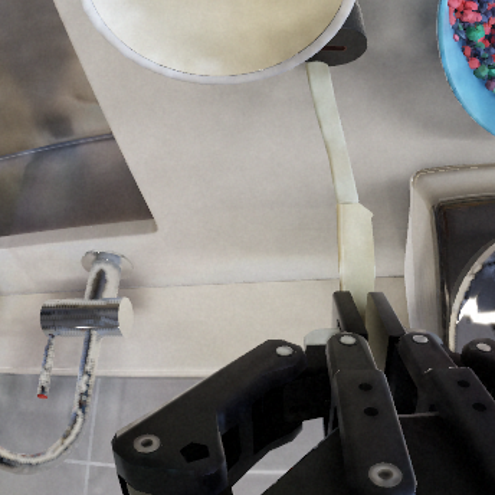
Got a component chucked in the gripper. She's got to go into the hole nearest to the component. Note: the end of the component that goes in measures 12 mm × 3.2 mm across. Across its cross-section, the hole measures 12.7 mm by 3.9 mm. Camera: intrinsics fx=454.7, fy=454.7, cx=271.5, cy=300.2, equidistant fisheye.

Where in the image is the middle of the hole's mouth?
(332, 48)
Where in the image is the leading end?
(315, 62)
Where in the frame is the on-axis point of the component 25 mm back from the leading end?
(322, 98)
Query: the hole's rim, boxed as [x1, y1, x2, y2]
[320, 45, 344, 50]
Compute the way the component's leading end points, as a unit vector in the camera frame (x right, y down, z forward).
[-0.07, -0.96, 0.26]
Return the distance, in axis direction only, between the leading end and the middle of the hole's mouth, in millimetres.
5.1
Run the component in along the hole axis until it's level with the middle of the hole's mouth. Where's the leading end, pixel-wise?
(314, 54)
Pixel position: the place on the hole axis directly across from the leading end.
(333, 56)
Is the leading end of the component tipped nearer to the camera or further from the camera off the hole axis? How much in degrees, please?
12° further
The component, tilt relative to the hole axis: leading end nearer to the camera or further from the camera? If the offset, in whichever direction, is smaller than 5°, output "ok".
further
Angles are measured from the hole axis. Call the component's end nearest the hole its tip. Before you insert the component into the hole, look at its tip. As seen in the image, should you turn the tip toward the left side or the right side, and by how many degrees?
The right side, 2 degrees
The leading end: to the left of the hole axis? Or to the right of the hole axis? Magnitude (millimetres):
9.4 mm left
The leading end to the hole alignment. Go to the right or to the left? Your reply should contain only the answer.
right
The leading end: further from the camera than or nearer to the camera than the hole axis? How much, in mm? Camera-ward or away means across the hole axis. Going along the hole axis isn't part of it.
3.5 mm further
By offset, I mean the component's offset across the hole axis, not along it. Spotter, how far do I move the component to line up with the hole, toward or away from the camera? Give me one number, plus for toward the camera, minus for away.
+3.5 mm
